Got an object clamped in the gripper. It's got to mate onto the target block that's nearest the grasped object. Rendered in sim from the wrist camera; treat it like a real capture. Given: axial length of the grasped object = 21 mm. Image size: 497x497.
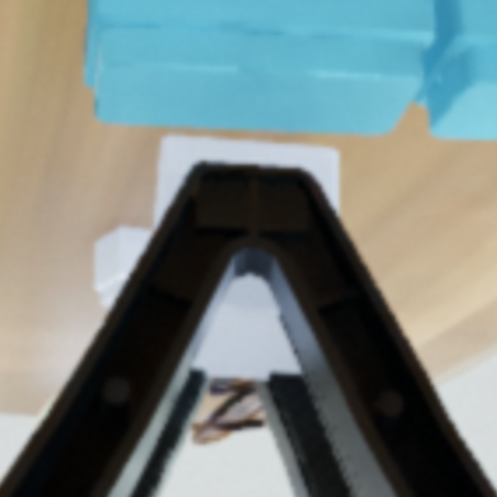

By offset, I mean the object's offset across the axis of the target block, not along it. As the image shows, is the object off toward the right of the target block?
No
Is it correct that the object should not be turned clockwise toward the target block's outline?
No
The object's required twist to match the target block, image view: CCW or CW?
CW
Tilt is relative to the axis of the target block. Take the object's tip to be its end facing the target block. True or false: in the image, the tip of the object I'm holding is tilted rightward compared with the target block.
True
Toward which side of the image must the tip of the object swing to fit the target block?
Left
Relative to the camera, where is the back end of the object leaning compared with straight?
Toward the camera
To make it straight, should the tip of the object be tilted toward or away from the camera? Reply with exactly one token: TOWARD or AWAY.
TOWARD
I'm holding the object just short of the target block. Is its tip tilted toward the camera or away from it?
Away from the camera.
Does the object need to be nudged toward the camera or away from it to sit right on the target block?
Toward it
